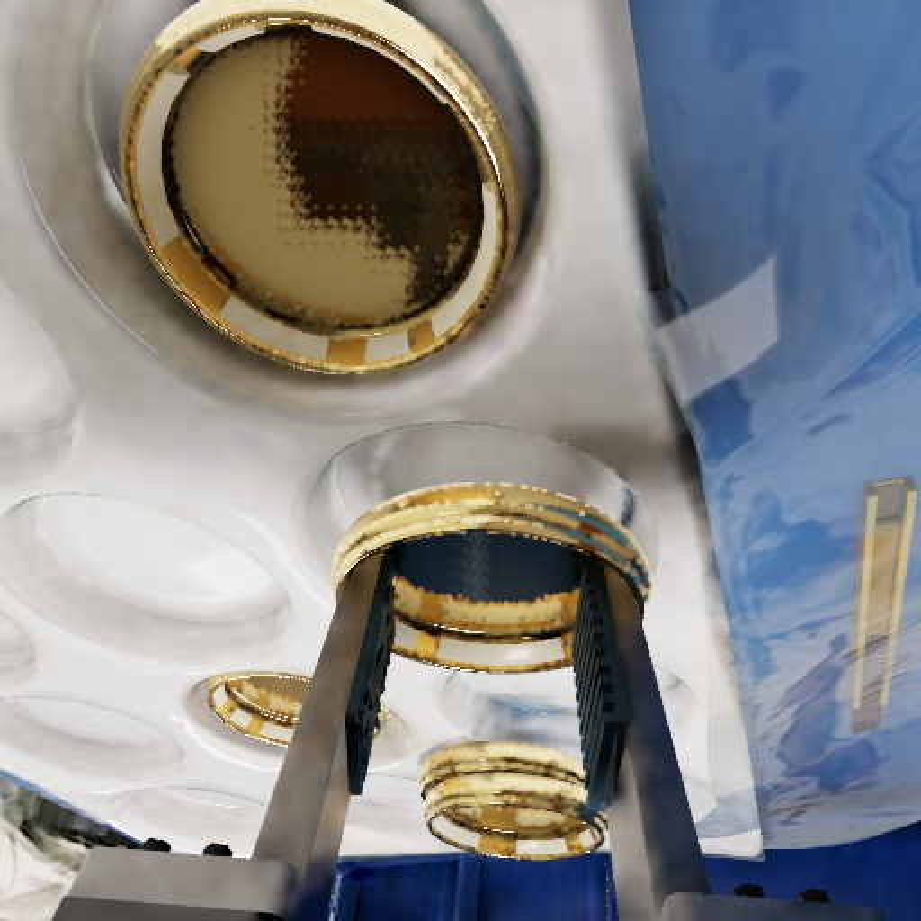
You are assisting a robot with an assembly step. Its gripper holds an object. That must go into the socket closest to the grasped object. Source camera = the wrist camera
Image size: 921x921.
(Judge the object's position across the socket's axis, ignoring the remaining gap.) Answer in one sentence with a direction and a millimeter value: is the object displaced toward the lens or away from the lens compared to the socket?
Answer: It is displaced 10 mm toward the lens.

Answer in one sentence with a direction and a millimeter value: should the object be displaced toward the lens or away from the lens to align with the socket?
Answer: It should be displaced 10 mm away from the lens.

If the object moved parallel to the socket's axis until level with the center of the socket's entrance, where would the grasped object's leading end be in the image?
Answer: (493, 529)

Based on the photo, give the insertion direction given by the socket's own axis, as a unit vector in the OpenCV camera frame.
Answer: [0.09, -0.73, 0.68]

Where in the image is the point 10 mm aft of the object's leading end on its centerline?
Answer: (488, 609)

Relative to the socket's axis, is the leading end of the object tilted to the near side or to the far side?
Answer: near side

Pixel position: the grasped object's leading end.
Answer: (490, 568)

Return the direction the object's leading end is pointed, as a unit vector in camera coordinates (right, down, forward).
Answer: [0.06, -0.78, 0.62]

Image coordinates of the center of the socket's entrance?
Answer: (475, 553)

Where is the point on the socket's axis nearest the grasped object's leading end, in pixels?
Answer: (472, 591)

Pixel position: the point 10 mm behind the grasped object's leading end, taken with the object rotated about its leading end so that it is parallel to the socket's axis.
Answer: (487, 607)

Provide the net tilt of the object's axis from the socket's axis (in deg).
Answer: 5°
